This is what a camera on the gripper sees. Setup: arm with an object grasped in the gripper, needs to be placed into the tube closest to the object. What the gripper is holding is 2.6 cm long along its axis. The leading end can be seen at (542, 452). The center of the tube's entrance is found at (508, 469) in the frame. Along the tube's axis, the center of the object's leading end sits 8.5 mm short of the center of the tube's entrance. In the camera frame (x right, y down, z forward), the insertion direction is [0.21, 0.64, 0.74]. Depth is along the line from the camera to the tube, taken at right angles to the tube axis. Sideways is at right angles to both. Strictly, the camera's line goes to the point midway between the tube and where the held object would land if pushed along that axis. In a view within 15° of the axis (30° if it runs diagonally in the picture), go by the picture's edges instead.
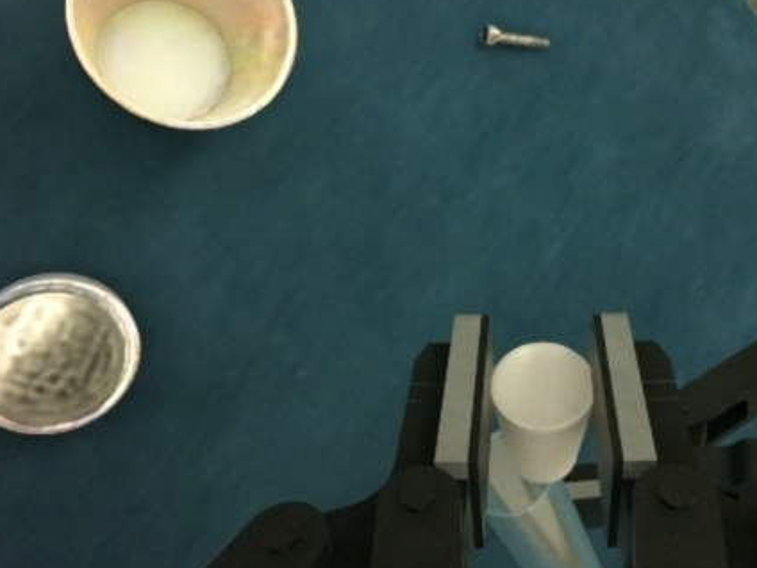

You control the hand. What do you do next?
Swing the object's tail end 13 degrees left, pivoting on its leading end. Shift the object 8 mm left and 4 mm away from the camera. Then slide it straight in.

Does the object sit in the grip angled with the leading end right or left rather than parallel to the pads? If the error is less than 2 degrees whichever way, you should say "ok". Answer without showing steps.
ok

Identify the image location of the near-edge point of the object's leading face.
(558, 482)

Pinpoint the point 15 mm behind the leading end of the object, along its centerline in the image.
(542, 414)

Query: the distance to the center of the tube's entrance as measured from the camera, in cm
18.2 cm

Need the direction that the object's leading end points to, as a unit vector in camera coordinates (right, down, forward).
[0.01, 0.73, 0.68]

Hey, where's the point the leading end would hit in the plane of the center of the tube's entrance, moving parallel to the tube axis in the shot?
(549, 467)
